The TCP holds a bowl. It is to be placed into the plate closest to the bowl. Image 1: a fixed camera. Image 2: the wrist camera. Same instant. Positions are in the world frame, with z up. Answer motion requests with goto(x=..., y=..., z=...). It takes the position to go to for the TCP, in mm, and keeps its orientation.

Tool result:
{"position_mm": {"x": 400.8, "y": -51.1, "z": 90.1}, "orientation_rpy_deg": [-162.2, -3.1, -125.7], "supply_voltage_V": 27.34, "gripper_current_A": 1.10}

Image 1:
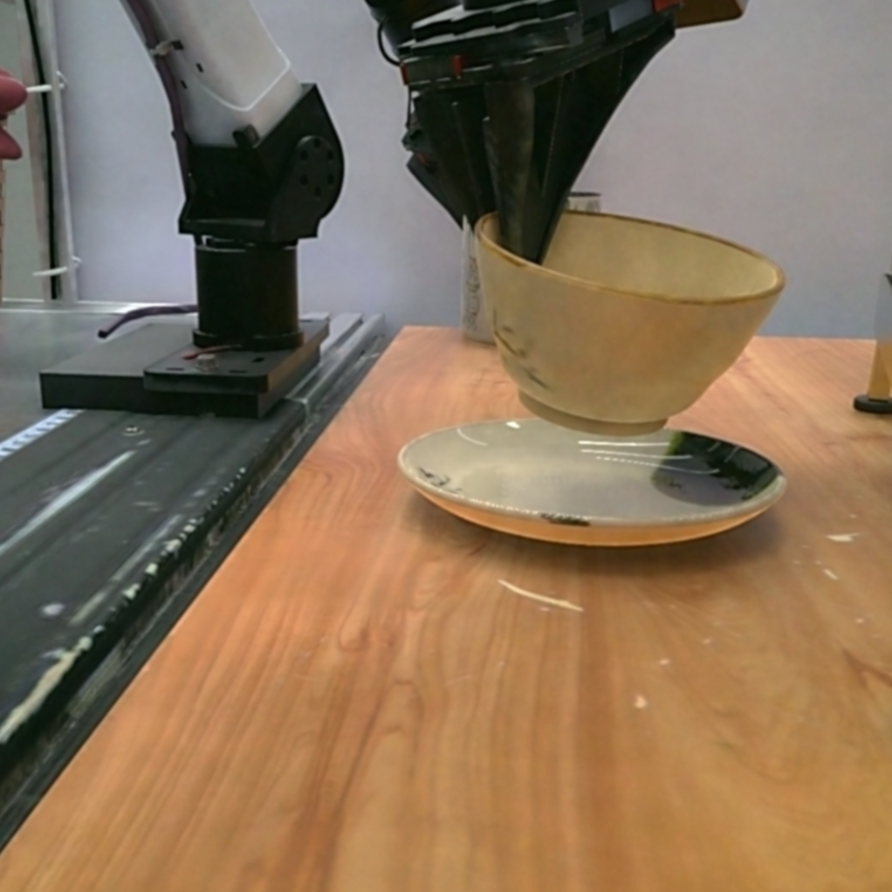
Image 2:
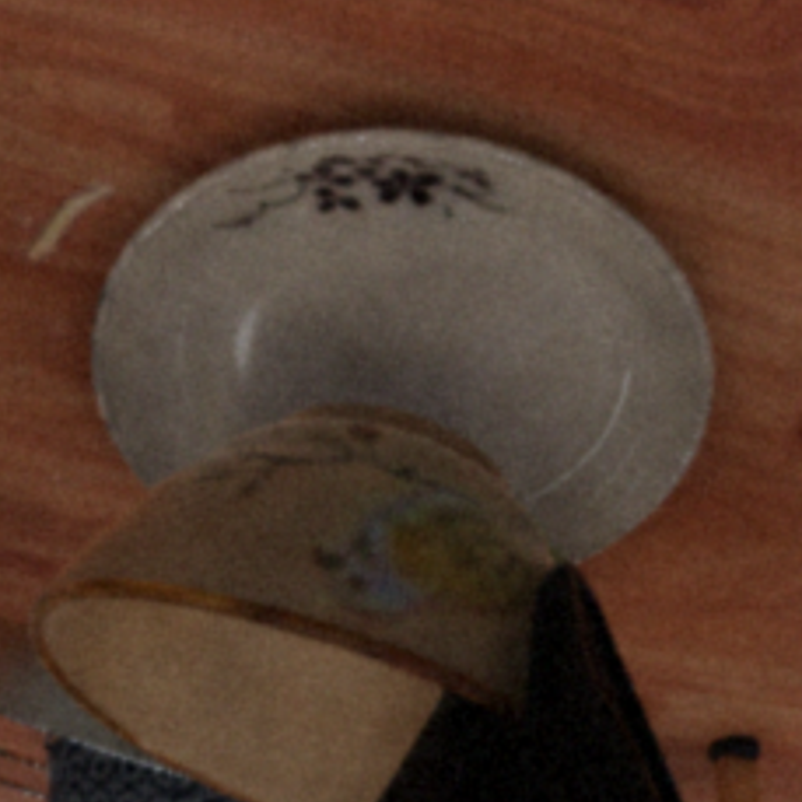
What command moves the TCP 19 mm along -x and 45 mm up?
goto(x=381.8, y=-51.1, z=135.1)
